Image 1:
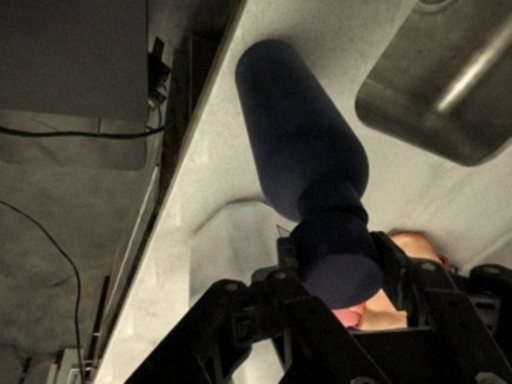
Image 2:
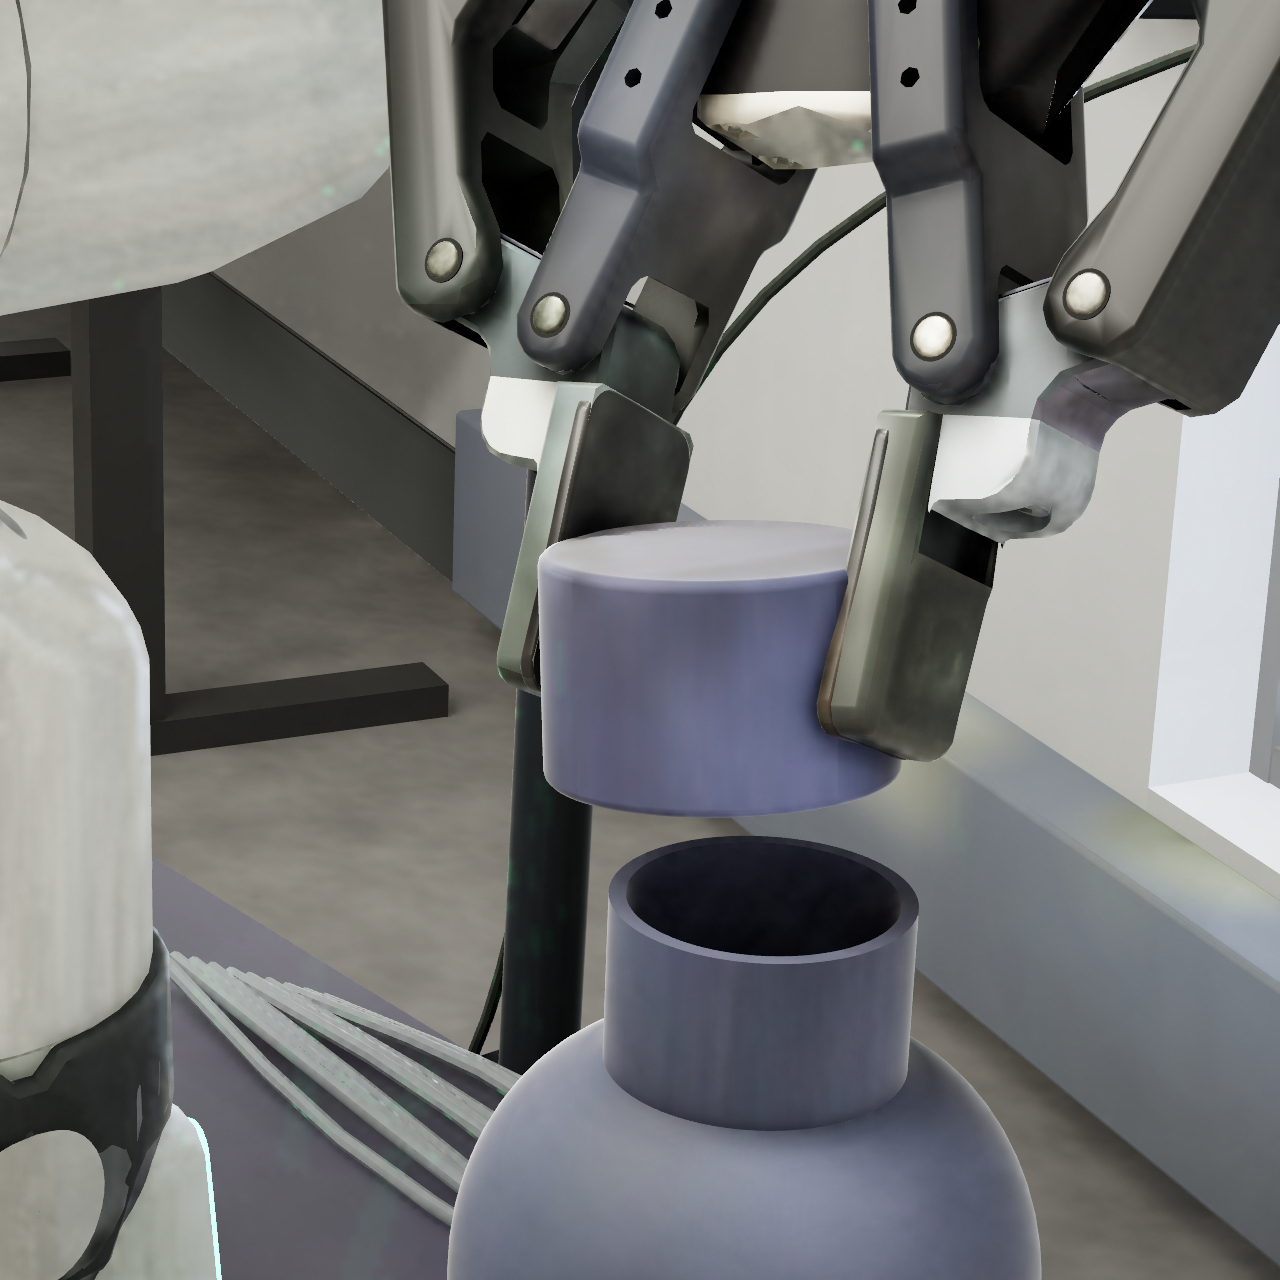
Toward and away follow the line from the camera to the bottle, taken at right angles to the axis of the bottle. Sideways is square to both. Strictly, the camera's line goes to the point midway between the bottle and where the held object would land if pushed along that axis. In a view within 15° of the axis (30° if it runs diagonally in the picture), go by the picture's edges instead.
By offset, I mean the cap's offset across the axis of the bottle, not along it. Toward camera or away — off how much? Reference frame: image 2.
8.6 mm away from the camera.
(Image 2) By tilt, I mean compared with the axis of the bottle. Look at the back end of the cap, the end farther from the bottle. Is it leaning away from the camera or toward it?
Away
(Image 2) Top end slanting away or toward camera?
away
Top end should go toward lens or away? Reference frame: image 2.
toward
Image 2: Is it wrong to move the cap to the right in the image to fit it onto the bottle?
No
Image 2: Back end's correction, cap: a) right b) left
a
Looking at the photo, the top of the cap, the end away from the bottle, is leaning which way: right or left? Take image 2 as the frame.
left
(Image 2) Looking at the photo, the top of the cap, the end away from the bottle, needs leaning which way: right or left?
right
